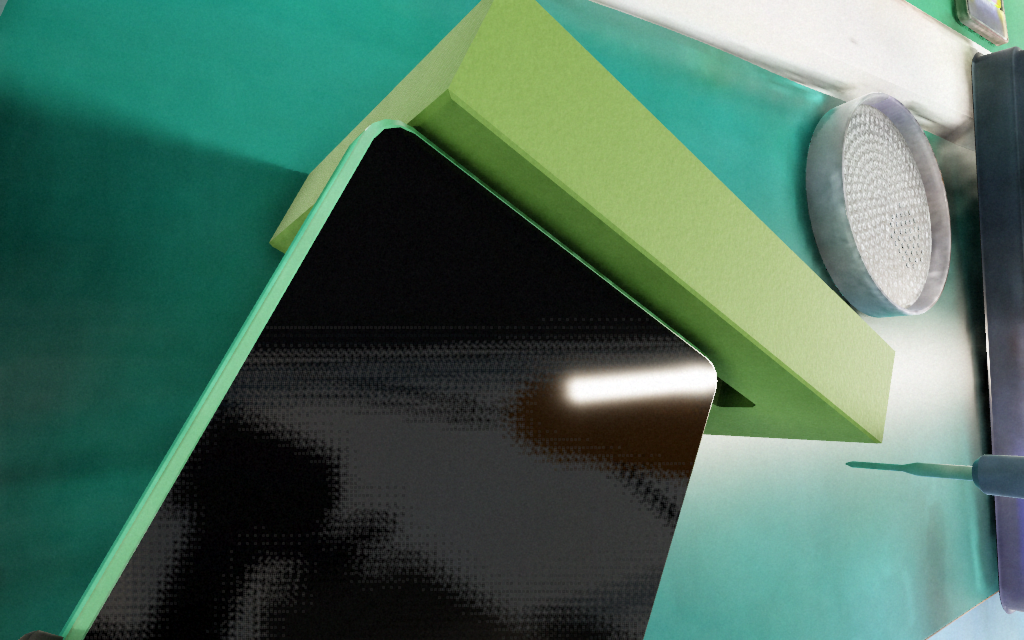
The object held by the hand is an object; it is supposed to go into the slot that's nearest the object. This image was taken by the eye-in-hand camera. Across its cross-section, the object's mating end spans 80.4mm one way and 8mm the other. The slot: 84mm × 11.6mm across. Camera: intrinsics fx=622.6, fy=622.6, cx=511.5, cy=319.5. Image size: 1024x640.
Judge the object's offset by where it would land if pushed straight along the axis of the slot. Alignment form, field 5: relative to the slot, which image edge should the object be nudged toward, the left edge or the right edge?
Right edge

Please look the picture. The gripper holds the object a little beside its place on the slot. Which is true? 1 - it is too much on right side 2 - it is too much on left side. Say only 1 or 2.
2

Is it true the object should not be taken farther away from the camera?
No

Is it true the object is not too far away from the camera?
Yes

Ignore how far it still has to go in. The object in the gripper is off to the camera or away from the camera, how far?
To the camera, 22.4 mm.

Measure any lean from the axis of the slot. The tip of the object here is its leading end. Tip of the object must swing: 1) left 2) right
1
